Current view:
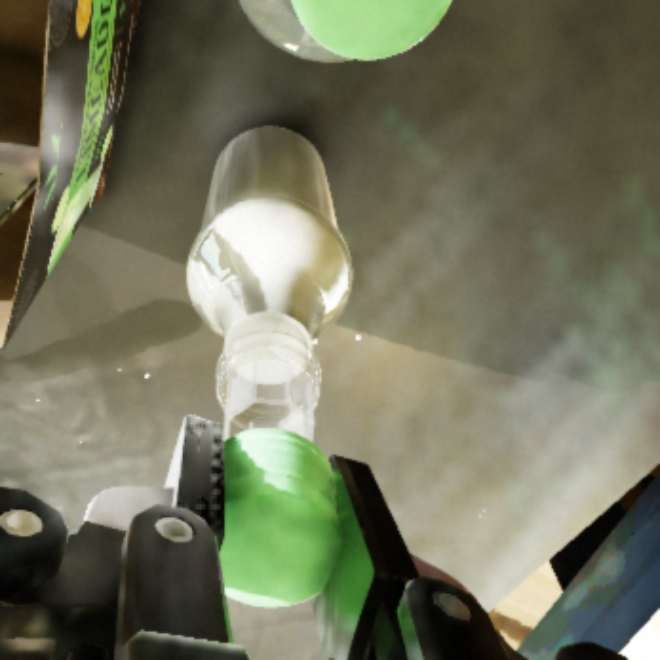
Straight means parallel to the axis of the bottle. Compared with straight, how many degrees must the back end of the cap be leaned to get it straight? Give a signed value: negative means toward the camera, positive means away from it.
+4.8°

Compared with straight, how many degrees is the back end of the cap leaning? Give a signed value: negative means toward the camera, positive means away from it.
-4.8°
